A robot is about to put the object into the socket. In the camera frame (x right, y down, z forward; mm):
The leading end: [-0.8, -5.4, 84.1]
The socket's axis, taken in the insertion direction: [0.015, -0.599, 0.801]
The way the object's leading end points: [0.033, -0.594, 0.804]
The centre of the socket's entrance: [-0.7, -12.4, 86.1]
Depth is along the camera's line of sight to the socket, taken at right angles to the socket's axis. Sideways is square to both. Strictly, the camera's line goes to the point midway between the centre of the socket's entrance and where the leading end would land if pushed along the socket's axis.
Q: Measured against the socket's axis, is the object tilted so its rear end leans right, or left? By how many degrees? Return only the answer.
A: 1 deg left

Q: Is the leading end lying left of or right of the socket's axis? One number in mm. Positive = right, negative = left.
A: 0.3

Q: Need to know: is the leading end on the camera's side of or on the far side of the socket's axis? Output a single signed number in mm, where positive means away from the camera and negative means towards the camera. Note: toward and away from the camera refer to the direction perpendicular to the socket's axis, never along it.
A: 4.5

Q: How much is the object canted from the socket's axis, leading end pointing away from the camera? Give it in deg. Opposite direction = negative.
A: 0
